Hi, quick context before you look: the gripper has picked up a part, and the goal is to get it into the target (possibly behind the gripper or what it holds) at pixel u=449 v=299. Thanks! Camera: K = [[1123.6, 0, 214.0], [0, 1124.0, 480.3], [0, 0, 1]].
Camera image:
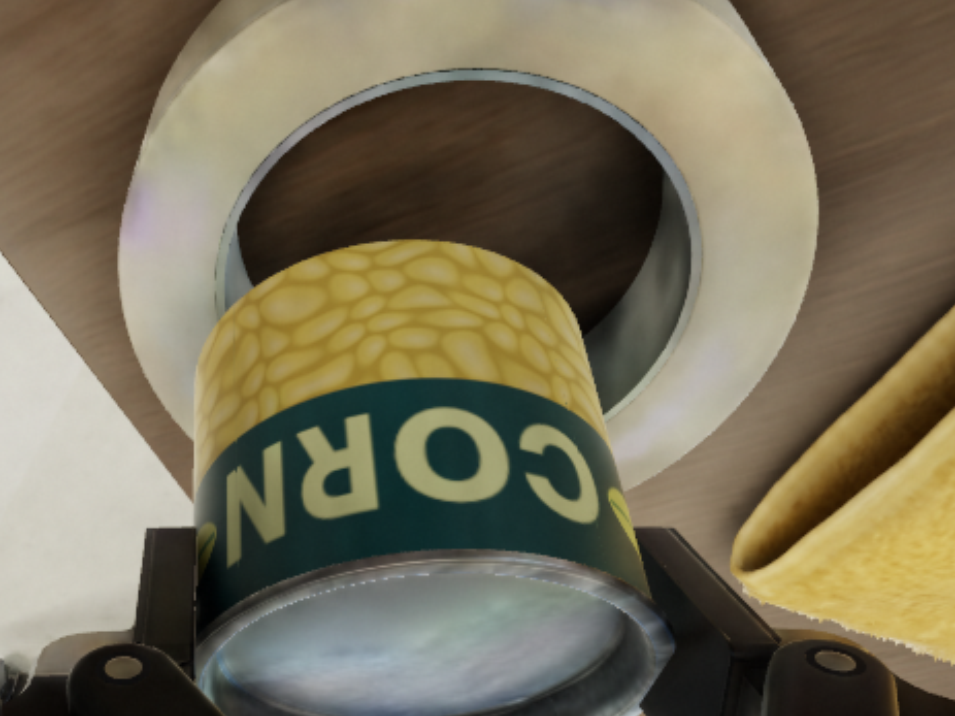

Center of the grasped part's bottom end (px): [385, 383]
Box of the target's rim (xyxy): [223, 78, 692, 467]
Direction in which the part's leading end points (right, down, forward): [0.00, -0.80, 0.59]
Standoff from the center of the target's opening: 12.4 mm
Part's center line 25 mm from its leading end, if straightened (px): [387, 485]
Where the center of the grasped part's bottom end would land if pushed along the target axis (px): [384, 340]
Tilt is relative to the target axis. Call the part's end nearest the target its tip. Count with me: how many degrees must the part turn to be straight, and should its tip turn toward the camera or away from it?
12 degrees, away from the camera.
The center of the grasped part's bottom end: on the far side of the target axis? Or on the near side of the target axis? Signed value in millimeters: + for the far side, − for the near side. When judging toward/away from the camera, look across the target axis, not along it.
7.3
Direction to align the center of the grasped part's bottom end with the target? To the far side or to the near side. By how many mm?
7.3 mm to the near side
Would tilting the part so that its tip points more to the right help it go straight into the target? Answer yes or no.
yes
